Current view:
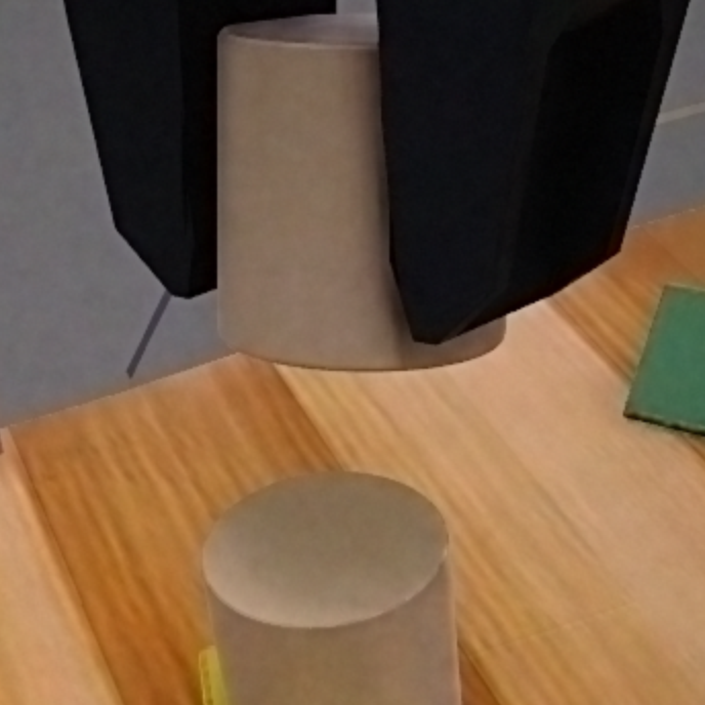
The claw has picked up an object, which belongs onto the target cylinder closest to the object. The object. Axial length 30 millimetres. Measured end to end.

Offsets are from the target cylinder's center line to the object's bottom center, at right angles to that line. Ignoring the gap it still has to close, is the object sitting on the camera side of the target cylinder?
Yes

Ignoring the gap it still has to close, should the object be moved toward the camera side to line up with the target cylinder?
No

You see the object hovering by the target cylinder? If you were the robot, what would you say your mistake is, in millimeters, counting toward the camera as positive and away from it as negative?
+3.9 mm

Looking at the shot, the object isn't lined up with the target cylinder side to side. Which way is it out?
Right

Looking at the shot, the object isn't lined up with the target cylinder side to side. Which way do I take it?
Left

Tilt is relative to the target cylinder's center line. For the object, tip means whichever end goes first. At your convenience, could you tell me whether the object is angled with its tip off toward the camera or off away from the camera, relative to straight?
Toward

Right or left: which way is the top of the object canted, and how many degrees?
Right, 8 degrees
